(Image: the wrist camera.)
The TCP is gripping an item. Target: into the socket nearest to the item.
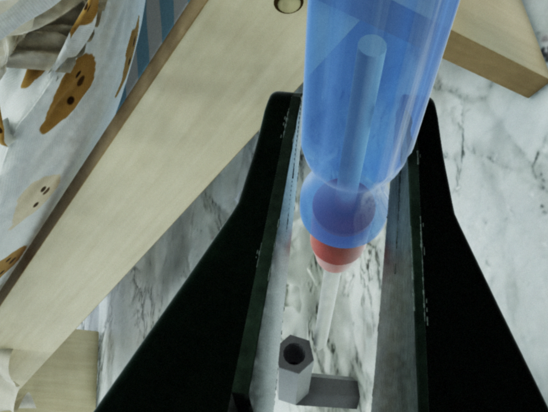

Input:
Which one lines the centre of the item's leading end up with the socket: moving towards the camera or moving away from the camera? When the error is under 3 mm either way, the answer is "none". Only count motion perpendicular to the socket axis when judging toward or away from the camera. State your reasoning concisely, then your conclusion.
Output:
Leading end at (318, 348), socket at (294, 353)
Gap along the axis ≈ 2.2 mm
Pushed straight in, it lands at (318, 350)
Its miss has a component of 6.5 px away from the camera
Scale that way ≈ 2.66 px/mm
Offset = 6.5 / 2.66 = 2.4 mm
Final answer: none
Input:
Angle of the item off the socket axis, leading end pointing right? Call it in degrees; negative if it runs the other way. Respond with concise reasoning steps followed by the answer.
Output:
Leading end at (318, 348)
50 mm back along its center line: (327, 299)
If it were straight, that would be at (327, 299)
The difference has a component of 0.3 px left
At about 3.32 px/mm, that's 0.3 / 3.32 = 0.1 mm
Its back end leans asin(0.1 / 50) = 0° that way
Final answer: 0
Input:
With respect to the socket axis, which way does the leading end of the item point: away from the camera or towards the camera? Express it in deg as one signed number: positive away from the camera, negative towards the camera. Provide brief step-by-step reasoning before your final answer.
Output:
If it were straight, the item would be seen about 17° from end-on
It's seen about 17° from end-on
Its back end leans 17 - 17 = 0°
Final answer: 0
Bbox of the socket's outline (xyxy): [283, 342, 305, 364]
